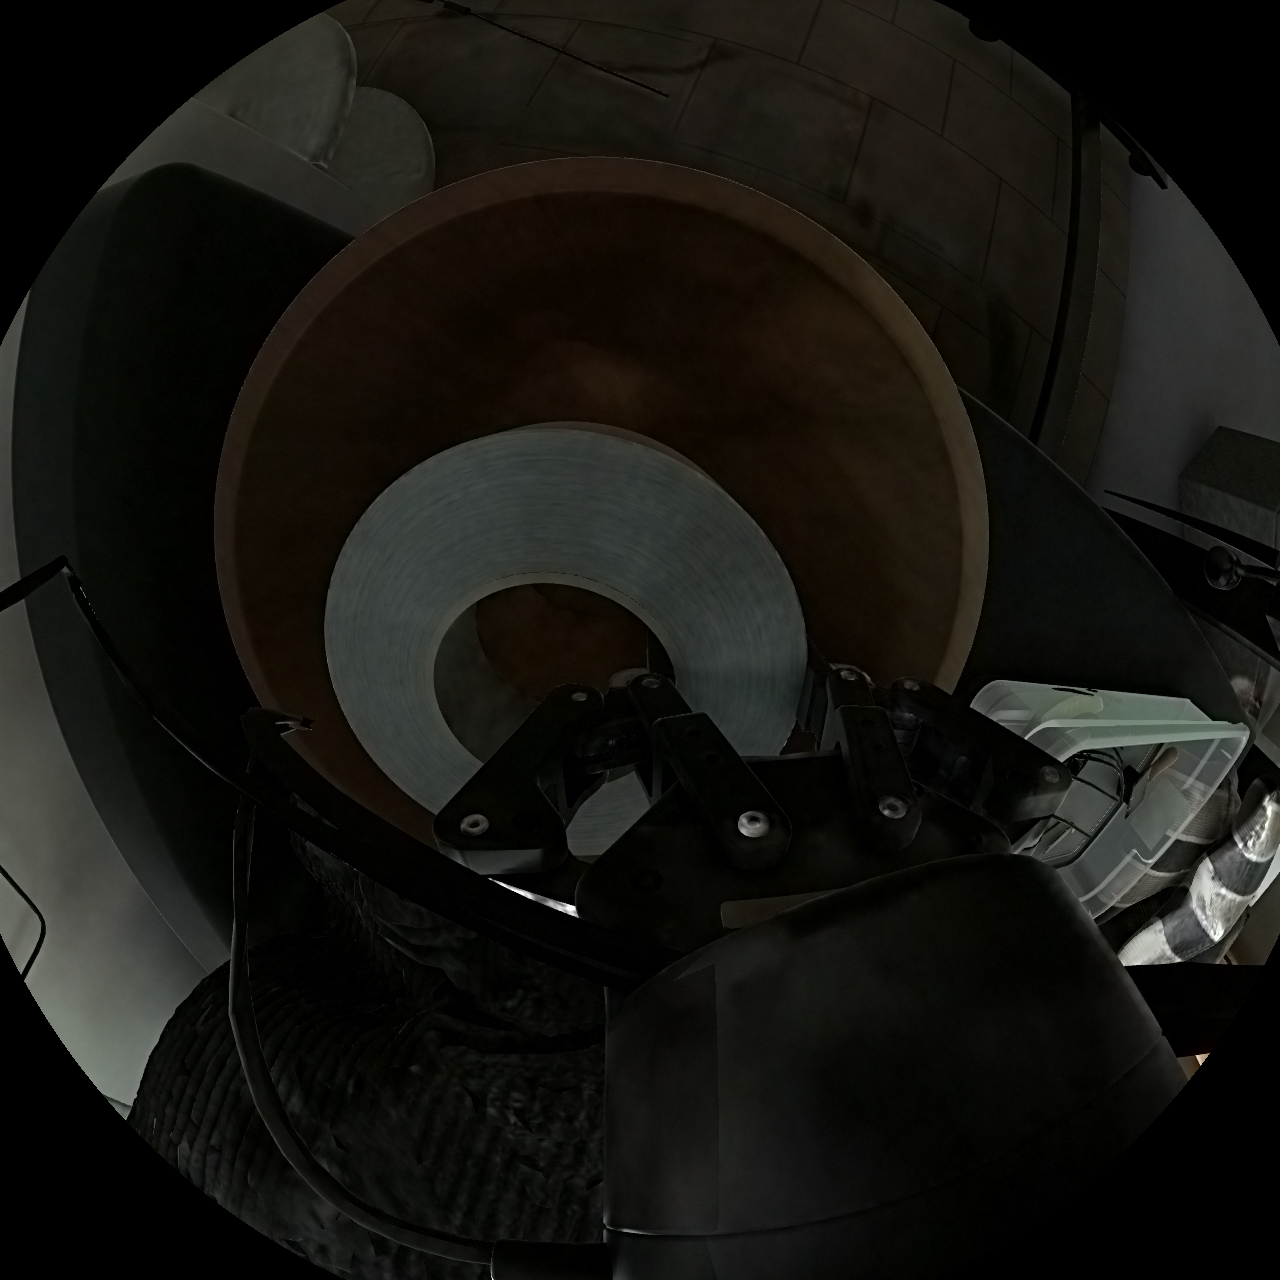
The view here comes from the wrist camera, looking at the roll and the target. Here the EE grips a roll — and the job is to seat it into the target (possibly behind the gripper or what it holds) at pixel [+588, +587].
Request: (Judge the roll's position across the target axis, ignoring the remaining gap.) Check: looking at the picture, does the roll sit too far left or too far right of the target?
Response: Too far left
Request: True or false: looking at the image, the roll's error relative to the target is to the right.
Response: False
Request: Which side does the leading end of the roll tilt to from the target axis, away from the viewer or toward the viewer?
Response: Toward
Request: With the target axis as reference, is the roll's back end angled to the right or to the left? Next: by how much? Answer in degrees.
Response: 1° right
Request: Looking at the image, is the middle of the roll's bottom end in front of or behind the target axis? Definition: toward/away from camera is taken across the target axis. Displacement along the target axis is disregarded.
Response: Behind
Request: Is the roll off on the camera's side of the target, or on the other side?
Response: the other side
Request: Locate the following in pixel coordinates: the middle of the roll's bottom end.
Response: (569, 628)
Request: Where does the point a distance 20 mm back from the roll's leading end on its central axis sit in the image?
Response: (563, 654)
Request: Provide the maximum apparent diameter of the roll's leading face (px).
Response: 386
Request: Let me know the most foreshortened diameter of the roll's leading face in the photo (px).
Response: 350
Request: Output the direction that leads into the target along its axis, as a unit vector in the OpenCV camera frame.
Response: [-0.02, -0.44, 0.90]
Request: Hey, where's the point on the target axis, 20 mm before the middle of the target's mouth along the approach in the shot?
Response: (583, 605)
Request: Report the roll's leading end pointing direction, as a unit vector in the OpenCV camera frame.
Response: [-0.02, -0.47, 0.88]
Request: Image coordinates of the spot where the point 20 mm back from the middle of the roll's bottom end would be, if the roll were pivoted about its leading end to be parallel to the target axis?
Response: (562, 652)
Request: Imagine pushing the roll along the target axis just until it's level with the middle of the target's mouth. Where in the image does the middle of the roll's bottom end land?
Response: (574, 610)
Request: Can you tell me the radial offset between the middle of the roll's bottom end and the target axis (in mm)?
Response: 12
